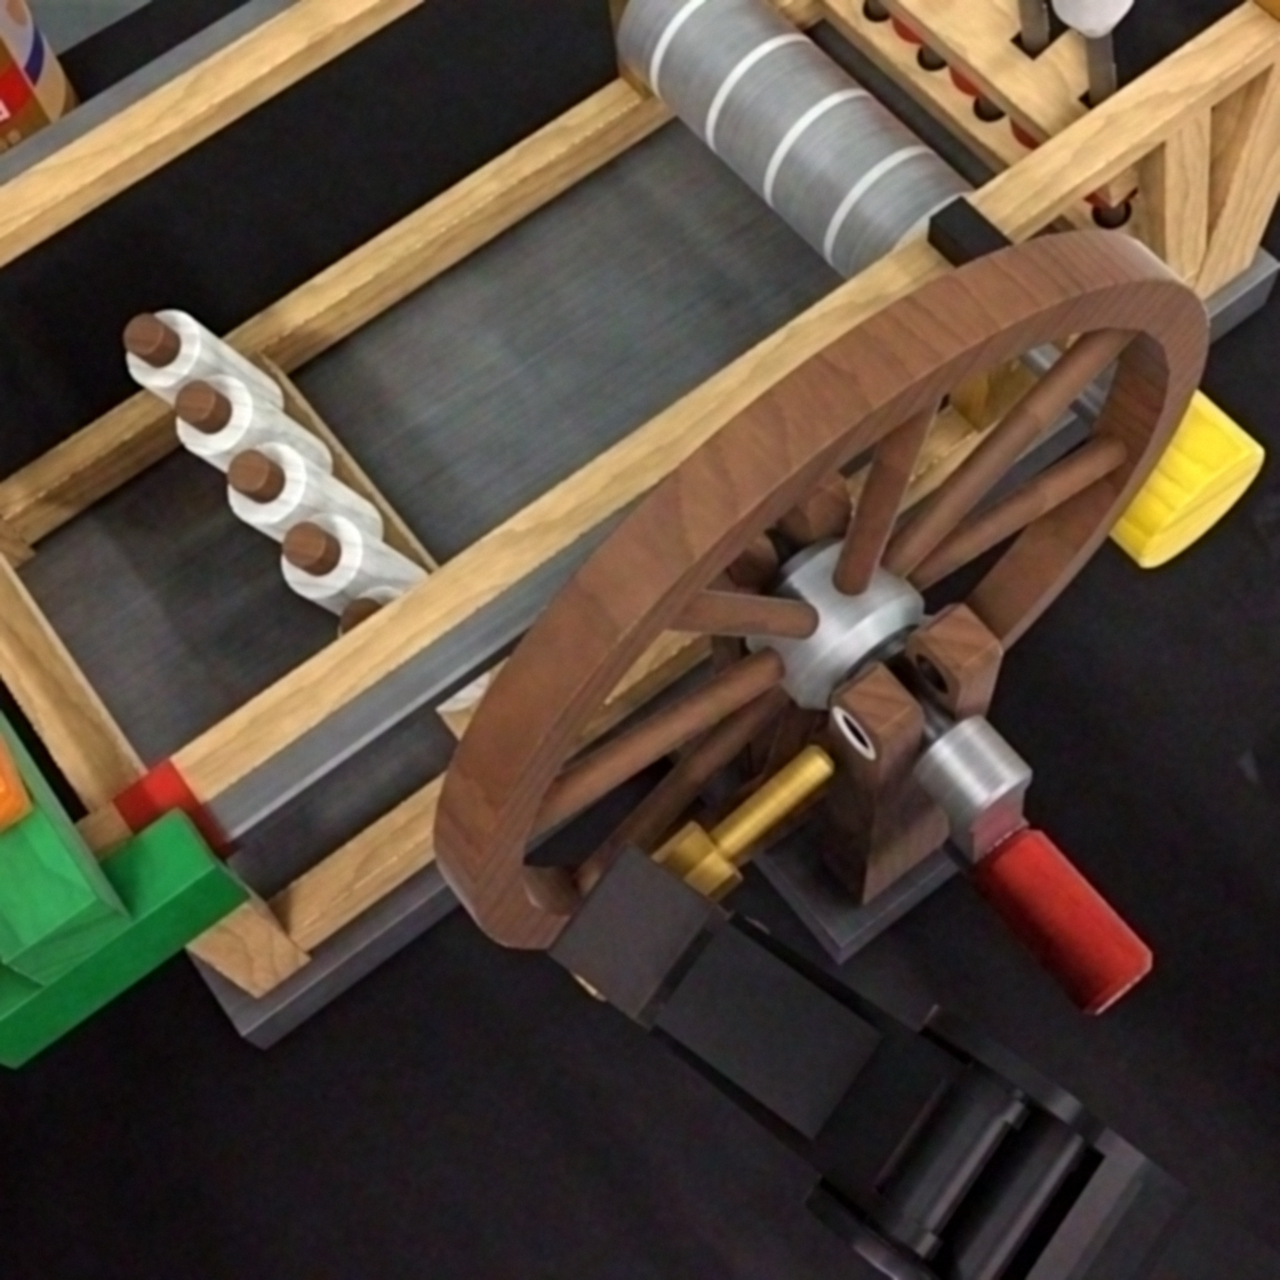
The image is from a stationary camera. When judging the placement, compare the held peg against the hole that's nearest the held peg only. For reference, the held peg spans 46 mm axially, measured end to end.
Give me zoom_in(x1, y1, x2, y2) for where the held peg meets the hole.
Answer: zoom_in(630, 670, 940, 980)
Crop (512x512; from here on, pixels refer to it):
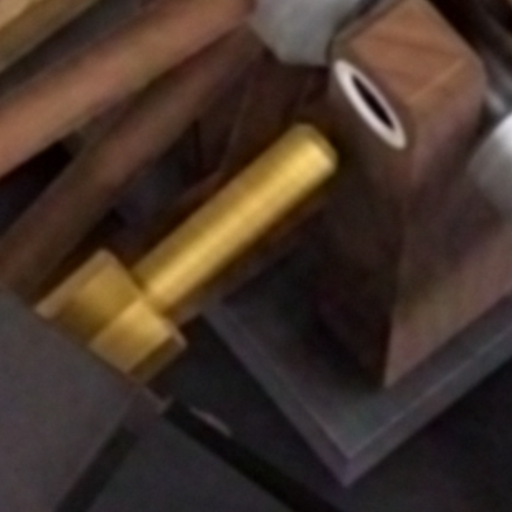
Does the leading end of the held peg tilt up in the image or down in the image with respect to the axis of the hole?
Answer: Up
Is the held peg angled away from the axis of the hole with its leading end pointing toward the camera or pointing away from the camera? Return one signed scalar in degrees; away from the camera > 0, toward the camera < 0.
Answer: -9
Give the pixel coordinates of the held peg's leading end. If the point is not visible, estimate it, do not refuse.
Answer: (324, 140)
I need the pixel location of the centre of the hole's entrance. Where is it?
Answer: (371, 103)
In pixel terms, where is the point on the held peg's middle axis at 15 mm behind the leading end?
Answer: (190, 257)
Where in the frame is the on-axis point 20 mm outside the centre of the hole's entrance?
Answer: (185, 246)
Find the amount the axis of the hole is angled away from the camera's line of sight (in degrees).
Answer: 78
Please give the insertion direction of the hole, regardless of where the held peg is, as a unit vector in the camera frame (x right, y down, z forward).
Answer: [0.79, -0.59, 0.15]
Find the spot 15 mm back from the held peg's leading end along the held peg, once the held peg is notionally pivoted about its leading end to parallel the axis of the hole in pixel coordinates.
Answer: (184, 247)
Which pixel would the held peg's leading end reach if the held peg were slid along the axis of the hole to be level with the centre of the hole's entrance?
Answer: (371, 104)
